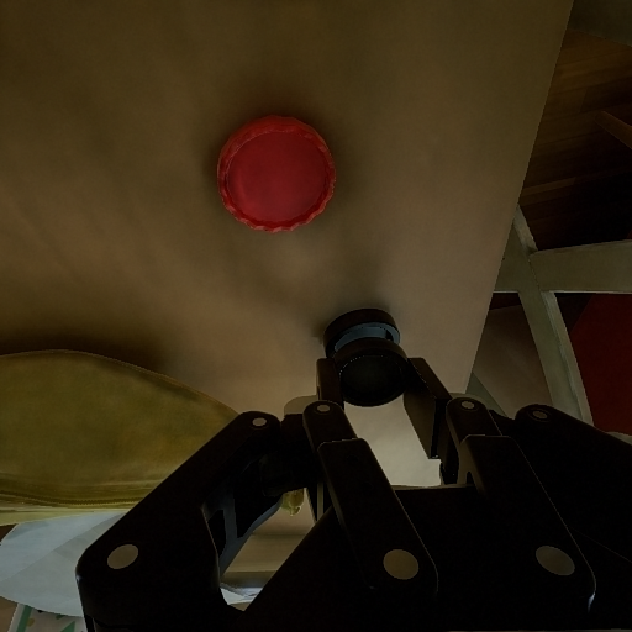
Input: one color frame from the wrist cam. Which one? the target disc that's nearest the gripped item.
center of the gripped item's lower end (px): (368, 366)
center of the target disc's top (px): (363, 347)
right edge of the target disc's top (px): (400, 335)
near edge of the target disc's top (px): (355, 324)
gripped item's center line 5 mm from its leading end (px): (370, 375)
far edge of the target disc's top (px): (369, 367)
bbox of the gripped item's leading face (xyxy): [329, 336, 407, 394]
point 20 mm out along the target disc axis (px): (376, 388)
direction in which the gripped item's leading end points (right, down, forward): [-0.01, -0.58, 0.82]
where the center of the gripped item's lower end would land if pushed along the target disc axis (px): (363, 351)
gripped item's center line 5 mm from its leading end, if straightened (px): (371, 377)
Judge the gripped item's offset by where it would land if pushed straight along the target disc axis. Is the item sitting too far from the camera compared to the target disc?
Yes
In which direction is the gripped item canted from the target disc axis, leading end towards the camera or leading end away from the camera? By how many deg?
away, 15°
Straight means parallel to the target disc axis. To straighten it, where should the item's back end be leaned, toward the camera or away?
It should be leaned away from the camera.
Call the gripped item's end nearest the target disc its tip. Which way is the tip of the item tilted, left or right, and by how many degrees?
Right, 6 degrees
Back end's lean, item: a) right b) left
b
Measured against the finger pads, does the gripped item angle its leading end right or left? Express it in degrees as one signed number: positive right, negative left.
2
